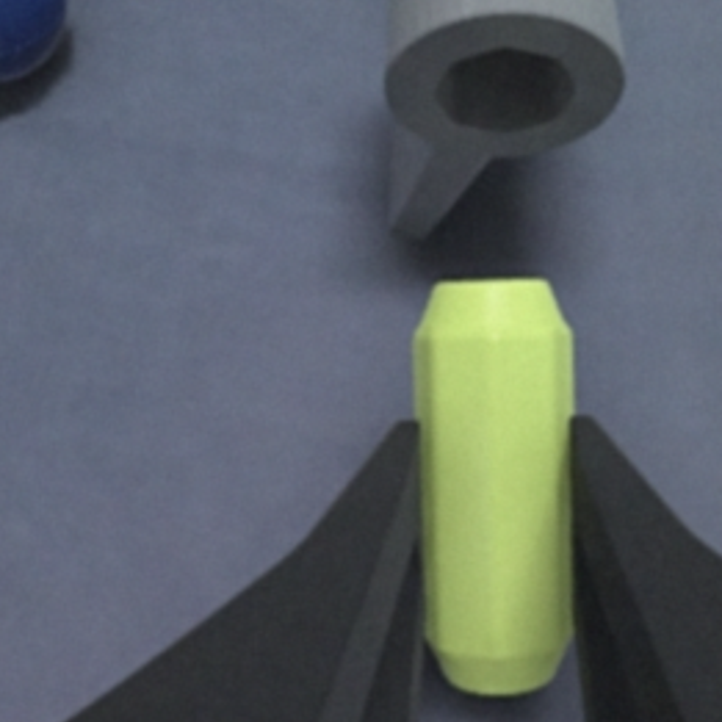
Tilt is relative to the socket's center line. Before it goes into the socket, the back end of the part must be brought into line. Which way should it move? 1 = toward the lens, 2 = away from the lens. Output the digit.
1
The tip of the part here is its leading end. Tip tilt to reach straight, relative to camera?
23.1° away from the camera.
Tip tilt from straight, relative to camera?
23.1° toward the camera.
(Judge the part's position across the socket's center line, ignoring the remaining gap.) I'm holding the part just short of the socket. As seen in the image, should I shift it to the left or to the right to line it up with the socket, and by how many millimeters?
To the right, 3.0 mm
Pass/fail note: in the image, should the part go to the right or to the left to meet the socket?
To the right
